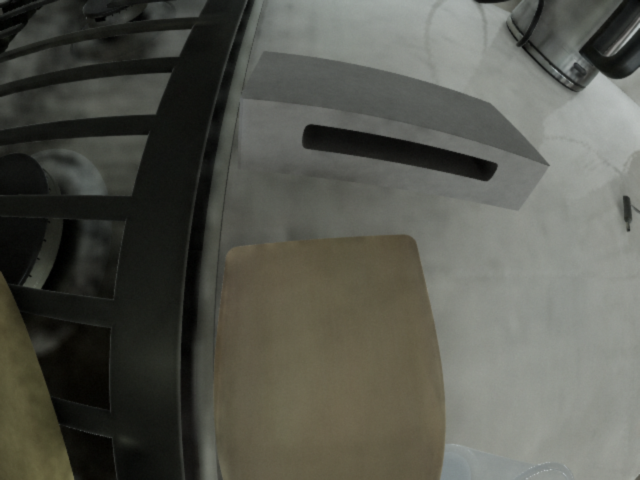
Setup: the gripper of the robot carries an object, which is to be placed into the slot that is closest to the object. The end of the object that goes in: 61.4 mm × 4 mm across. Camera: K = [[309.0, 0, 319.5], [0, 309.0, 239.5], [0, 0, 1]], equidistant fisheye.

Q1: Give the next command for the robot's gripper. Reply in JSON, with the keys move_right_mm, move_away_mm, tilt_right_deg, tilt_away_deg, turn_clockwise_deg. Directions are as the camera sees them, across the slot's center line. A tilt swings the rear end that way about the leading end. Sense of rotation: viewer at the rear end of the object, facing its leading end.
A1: {"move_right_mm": 33.1, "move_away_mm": -15.3, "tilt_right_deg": 3, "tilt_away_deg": -12, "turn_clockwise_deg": 15}
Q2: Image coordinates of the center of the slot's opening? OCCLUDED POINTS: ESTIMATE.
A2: [411, 153]
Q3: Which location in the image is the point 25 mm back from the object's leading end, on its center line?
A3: [323, 318]
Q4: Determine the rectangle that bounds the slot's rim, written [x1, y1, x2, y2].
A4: [300, 123, 499, 182]
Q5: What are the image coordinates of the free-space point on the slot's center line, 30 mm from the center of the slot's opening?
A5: [443, 225]
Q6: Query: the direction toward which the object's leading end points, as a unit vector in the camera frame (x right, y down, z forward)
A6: [-0.04, -0.87, 0.49]
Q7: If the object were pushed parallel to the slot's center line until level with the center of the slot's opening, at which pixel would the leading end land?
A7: [318, 212]
